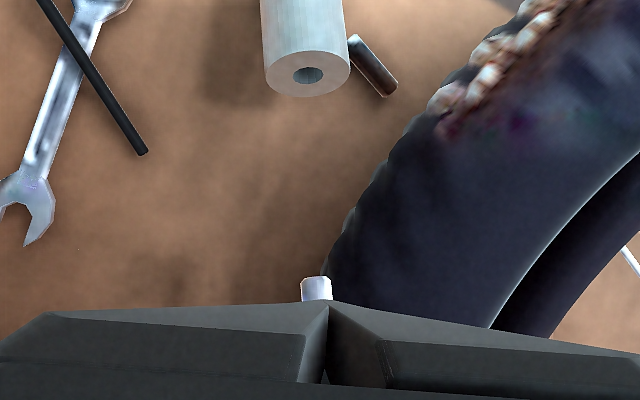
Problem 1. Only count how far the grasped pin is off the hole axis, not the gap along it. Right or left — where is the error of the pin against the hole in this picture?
Left
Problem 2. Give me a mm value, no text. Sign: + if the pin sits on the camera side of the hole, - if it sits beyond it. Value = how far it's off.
8.7
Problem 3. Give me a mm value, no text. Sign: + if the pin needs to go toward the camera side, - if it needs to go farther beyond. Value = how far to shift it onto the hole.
-8.7
